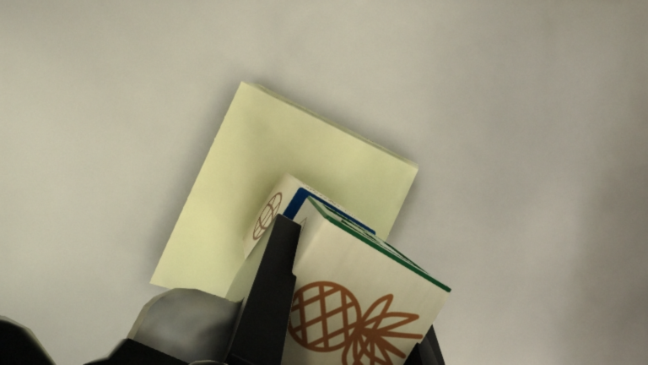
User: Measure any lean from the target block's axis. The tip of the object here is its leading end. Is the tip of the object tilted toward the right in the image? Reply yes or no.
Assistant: yes

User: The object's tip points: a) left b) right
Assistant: b

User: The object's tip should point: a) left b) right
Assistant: a

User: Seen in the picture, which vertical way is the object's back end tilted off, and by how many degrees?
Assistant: Up, 6°
